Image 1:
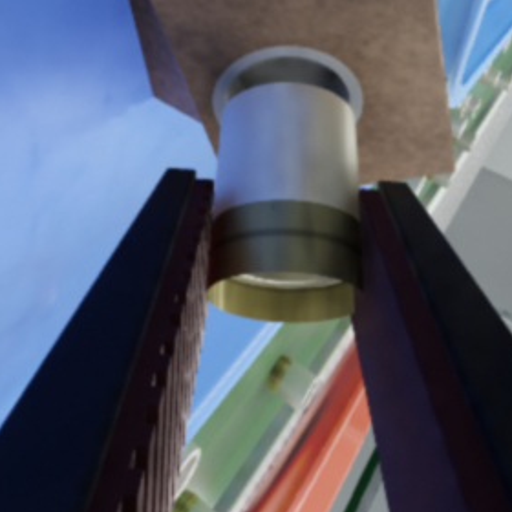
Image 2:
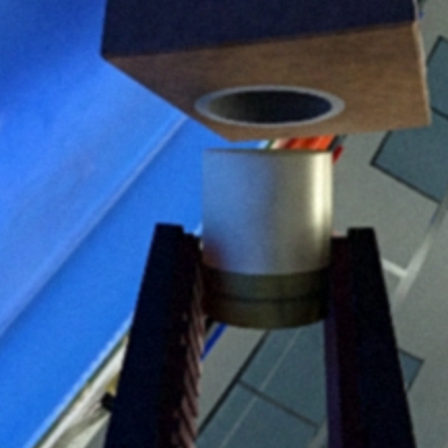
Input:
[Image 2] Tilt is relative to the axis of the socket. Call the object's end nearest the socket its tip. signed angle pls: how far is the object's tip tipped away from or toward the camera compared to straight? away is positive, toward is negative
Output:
-13.6°

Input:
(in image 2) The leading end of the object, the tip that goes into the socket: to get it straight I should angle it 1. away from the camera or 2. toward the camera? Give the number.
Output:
1

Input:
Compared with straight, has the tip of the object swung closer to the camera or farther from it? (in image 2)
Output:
closer

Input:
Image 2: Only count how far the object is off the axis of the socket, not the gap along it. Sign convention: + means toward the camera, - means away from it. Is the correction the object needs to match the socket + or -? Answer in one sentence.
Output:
The correction is -.

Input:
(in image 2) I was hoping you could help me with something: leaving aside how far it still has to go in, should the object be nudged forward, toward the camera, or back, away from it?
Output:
back
